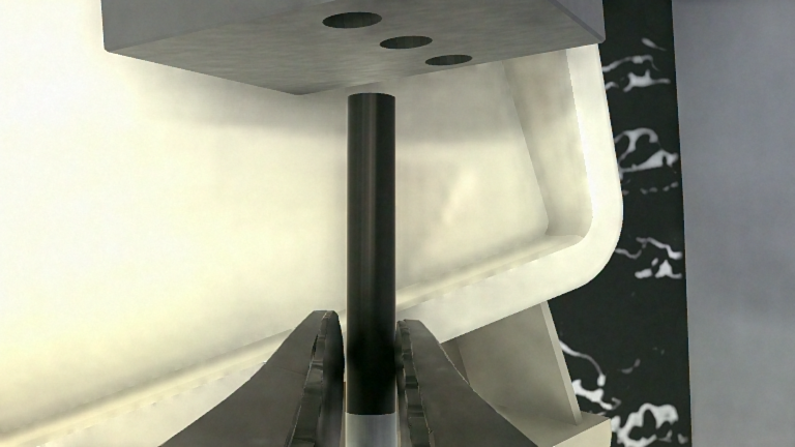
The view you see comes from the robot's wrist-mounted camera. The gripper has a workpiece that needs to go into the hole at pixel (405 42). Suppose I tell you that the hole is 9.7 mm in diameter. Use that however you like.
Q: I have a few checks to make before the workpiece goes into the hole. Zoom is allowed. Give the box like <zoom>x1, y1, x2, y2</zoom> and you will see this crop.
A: <zoom>190, 0, 510, 320</zoom>
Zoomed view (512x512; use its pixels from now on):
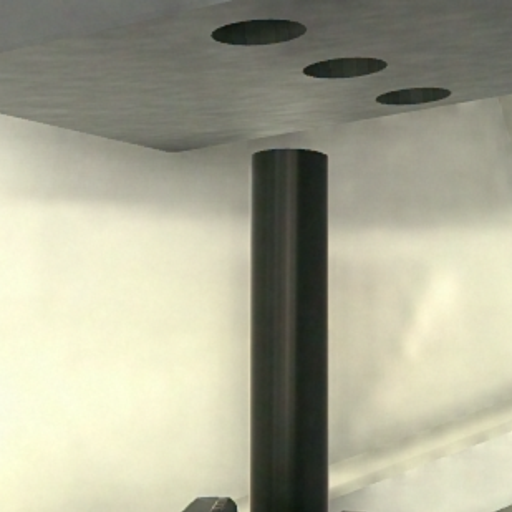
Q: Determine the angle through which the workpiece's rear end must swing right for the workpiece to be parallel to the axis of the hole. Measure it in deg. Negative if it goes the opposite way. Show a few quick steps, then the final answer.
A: Leading end at (289, 157)
30 mm back along its center line: (289, 418)
If it were straight, that would be at (308, 417)
The difference has a component of 19.2 px left
At about 8.78 px/mm, that's 19.2 / 8.78 = 2.2 mm
Its rear end leans asin(2.2 / 30) = 4° that way, so its leading end points right
Answer: +4
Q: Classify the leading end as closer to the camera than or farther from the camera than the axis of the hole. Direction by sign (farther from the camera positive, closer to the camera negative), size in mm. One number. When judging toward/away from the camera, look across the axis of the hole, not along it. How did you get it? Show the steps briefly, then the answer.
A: Leading end at (289, 157), hole at (344, 68)
Gap along the axis ≈ 9.5 mm
Pushed straight in, it lands at (283, 75)
Its miss has a component of 2.6 px farther from the camera
Scale that way ≈ 2.06 px/mm
Offset = 2.6 / 2.06 = 1.3 mm
Answer: +1.3
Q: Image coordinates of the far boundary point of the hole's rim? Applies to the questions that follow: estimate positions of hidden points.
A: (344, 78)
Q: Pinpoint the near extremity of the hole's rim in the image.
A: (345, 57)
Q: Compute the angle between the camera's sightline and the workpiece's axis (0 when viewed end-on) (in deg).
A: 78
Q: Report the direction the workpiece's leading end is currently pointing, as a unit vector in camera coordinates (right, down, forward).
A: [0.00, -1.00, 0.07]
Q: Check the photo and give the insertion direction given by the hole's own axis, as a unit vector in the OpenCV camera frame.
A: [-0.08, -1.00, 0.03]
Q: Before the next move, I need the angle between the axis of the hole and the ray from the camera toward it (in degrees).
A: 77
